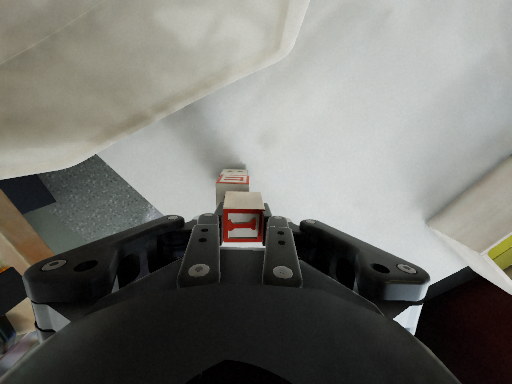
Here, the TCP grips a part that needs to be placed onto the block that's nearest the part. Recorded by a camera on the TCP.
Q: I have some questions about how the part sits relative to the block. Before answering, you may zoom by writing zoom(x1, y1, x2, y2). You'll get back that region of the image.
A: zoom(200, 150, 310, 260)
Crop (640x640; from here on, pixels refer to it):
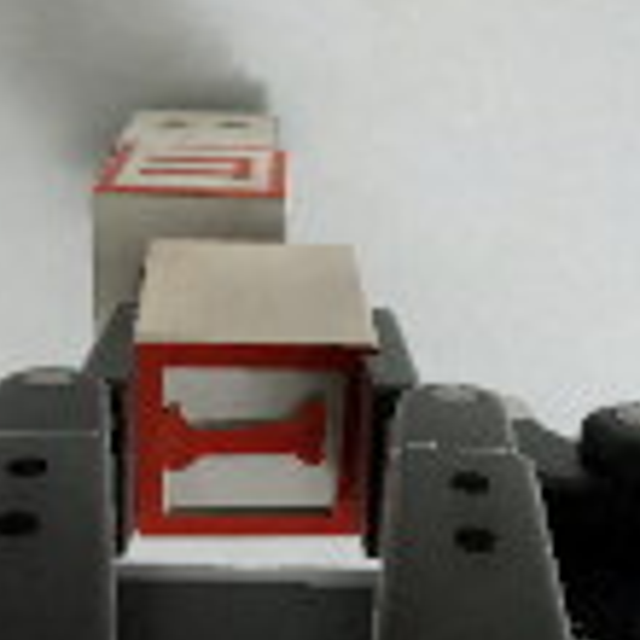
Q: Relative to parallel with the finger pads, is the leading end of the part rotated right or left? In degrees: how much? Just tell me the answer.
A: Left, 2°
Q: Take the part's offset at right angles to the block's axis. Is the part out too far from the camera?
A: Yes
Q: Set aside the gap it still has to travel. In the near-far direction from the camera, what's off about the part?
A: It's too far from the camera.
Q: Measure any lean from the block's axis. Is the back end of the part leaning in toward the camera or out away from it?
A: away
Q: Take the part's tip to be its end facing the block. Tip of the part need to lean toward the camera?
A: No
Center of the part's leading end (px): [250, 329]
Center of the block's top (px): [188, 284]
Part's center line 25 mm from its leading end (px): [252, 423]
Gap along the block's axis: 5 mm
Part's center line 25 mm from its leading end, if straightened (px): [242, 407]
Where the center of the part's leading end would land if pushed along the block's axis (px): [251, 315]
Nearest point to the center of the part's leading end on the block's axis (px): [185, 297]
